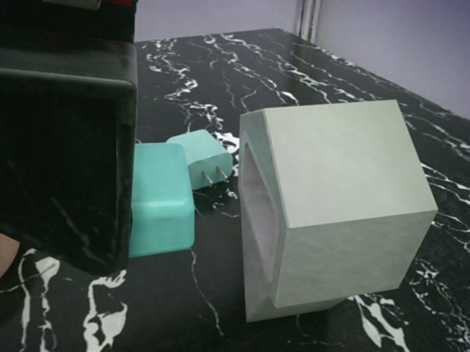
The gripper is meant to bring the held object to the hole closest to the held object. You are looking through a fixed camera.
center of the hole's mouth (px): (255, 200)
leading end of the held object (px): (189, 192)
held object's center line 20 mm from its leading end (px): (136, 197)
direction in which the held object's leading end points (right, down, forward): [0.97, -0.08, 0.21]
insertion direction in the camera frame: [0.98, -0.10, 0.16]
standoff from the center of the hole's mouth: 0.0251 m
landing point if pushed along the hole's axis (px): (251, 186)
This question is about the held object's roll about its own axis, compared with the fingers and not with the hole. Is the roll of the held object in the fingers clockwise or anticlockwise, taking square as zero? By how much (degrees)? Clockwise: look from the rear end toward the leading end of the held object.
clockwise, 2 deg
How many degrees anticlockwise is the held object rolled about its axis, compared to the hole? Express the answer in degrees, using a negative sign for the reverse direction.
-2
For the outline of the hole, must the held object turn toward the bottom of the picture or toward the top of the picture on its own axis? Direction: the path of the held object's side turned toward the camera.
up
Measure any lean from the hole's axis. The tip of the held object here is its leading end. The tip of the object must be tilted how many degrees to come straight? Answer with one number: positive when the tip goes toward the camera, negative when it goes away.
+3°
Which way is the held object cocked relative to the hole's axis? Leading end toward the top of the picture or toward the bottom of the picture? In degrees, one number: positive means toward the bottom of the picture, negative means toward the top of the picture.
1
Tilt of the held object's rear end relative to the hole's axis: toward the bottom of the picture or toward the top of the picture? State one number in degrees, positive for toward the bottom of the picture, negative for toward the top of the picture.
-1
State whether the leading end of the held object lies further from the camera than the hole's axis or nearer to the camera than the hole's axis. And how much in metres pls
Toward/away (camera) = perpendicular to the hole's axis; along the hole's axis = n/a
further, 0.0044 m
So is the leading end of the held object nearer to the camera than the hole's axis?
no
